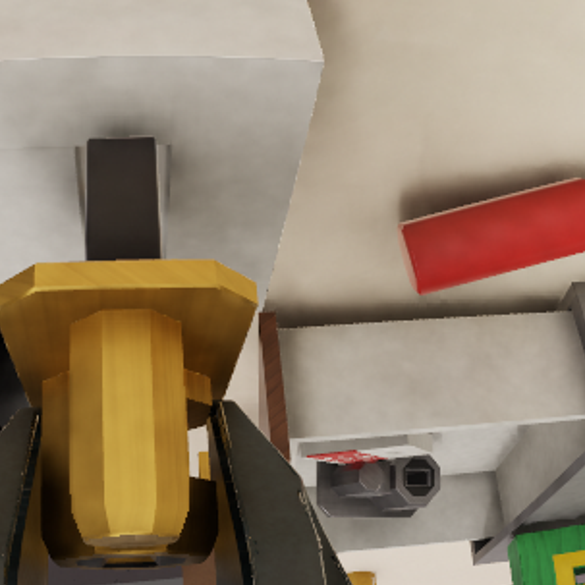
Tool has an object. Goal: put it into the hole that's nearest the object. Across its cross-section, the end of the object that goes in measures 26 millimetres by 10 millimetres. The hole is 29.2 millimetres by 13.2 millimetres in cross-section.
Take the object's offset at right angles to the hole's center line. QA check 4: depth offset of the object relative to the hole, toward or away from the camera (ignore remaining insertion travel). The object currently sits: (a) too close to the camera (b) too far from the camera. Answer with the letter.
a
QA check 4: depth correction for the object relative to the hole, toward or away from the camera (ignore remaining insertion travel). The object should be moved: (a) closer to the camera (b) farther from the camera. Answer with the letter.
b
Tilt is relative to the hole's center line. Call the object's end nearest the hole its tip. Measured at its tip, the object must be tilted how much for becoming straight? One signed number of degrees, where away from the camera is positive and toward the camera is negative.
+7°
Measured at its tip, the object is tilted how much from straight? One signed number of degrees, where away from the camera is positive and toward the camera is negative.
-7°
